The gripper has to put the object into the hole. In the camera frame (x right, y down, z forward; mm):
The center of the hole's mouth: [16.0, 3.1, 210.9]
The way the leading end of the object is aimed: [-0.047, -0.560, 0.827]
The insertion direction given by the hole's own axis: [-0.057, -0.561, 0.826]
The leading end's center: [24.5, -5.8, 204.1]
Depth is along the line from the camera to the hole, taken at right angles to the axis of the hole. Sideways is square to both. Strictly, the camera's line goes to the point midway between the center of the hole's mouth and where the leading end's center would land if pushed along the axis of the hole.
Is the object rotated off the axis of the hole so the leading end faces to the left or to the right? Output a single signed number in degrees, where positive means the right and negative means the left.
1

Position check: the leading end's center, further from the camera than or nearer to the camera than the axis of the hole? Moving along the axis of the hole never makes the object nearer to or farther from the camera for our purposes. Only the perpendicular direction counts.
nearer

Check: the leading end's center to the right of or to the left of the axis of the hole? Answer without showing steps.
right

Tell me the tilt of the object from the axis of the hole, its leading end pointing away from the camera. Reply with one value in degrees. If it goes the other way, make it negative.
0
